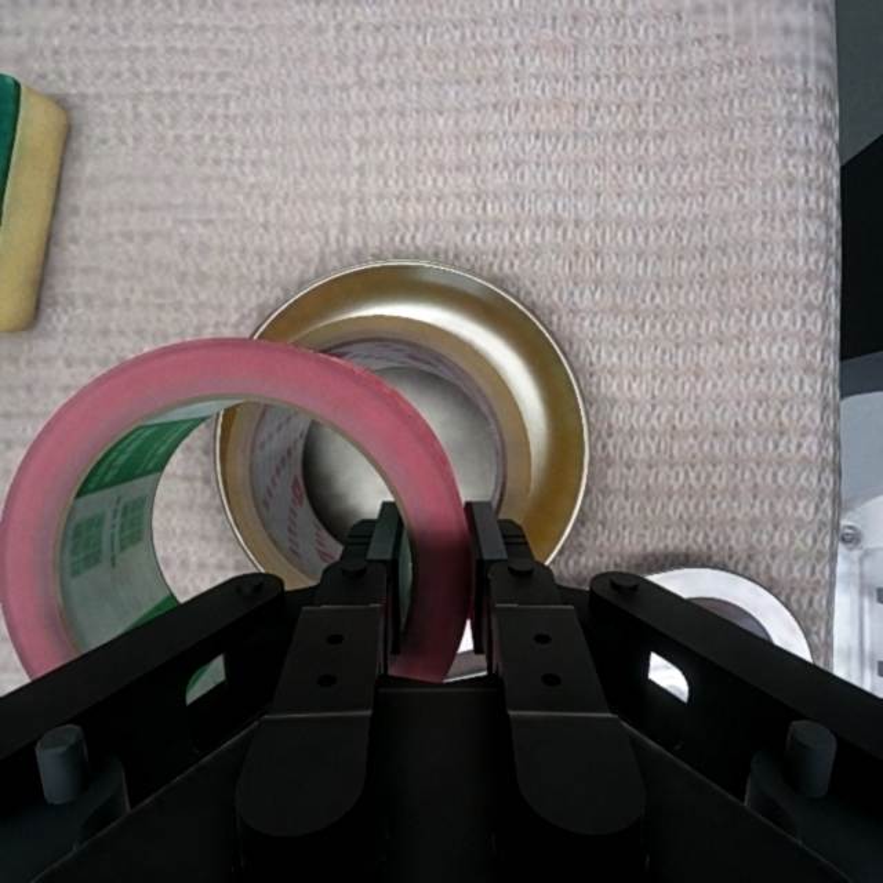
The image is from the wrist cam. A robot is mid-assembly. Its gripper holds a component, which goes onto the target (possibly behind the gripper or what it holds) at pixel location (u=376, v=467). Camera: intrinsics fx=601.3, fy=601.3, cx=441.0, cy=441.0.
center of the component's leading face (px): (285, 527)
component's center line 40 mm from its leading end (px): (242, 570)
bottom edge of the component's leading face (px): (289, 696)
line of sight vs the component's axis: 19°
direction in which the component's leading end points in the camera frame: [-0.02, -0.09, 1.00]

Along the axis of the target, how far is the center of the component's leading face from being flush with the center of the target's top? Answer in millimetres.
Hard to tell when looking along the axis: about 4 to 23 mm. A side view would settle it.
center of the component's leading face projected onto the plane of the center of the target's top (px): (293, 524)

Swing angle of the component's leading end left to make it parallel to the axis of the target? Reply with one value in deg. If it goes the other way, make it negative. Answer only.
-4

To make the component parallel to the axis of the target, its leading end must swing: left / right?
right

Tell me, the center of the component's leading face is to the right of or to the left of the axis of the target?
left

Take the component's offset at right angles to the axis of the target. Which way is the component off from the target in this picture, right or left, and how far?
Left, 25.0 mm

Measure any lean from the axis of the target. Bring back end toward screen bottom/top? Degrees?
Toward screen top, 6°

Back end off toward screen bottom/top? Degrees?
Toward screen bottom, 6°

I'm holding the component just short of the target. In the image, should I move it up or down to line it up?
up

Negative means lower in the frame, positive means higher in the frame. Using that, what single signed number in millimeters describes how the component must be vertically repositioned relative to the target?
+17.1 mm
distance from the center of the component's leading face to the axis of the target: 30.3 mm
